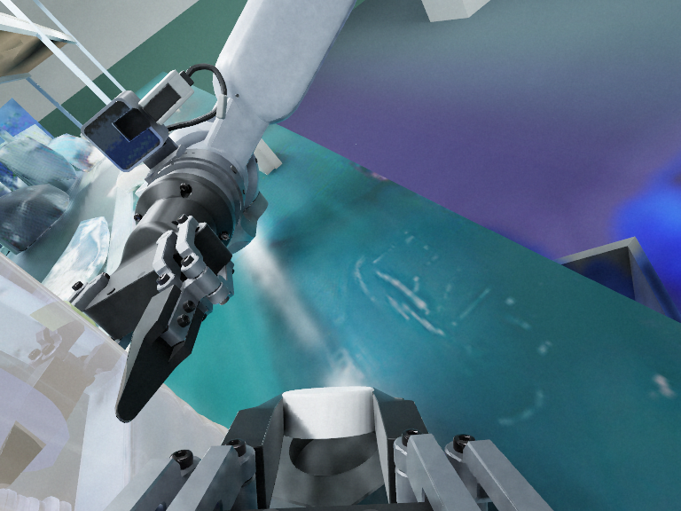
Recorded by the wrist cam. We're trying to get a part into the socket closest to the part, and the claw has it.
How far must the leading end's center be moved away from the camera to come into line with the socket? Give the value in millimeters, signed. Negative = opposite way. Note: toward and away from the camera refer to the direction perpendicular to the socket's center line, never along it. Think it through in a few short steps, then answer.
Leading end at (330, 430), socket at (335, 439)
Gap along the axis ≈ 10.4 mm
Pushed straight in, it lands at (335, 452)
Its miss has a component of 12.6 px closer to the camera
Scale that way ≈ 1.62 px/mm
Offset = 12.6 / 1.62 = 7.8 mm
So: 7.8
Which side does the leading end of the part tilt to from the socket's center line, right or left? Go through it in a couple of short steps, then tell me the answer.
Leading end at (330, 430)
10 mm back along its center line: (328, 403)
If it were straight, that would be at (324, 408)
The difference has a component of 5.5 px right
At about 2.59 px/mm, that's 5.5 / 2.59 = 2.1 mm
Its rear end leans asin(2.1 / 10) = 12° that way, so its leading end points left
So: Left
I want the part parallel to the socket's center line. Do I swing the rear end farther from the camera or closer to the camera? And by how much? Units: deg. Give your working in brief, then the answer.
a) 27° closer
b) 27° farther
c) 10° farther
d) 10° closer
If it were straight, the part would be seen about 55° from end-on
It's seen about 82° from end-on
Its rear end leans 82 - 55 = 27° farther from the camera, so its leading end points closer to the camera
So: a
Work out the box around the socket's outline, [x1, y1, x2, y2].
[289, 410, 382, 475]
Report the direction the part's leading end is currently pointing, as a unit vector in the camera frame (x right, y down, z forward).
[0.05, 0.97, -0.23]
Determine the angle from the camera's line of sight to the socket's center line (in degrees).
54°
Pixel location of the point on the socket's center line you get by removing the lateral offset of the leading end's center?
(329, 418)
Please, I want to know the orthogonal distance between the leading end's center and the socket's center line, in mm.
7.9 mm
